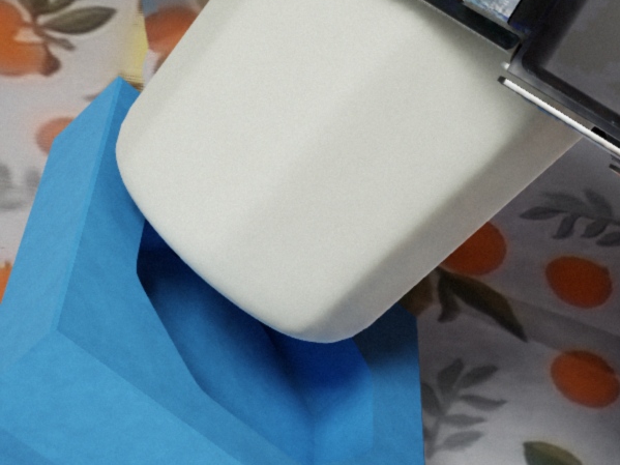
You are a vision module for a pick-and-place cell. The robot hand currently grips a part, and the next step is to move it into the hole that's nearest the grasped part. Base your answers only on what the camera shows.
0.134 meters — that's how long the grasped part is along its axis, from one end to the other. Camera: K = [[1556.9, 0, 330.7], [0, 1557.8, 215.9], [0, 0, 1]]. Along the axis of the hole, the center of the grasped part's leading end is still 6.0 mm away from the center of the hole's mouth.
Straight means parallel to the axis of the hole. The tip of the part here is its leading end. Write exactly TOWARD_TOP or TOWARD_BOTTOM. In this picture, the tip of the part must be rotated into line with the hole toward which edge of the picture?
TOWARD_TOP
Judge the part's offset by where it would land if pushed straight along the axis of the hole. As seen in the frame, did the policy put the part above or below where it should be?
Above
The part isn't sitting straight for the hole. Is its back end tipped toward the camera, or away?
Away
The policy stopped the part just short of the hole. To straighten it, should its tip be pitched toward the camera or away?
Its tip should be pitched away from the camera.
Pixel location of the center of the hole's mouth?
[261, 325]
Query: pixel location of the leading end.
[226, 241]
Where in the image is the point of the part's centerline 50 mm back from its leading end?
[379, 73]
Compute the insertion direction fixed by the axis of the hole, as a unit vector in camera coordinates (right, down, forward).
[-0.70, 0.59, 0.40]
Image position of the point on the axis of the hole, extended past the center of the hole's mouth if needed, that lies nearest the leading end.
[280, 310]
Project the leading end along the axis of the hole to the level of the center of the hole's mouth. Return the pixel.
[208, 257]
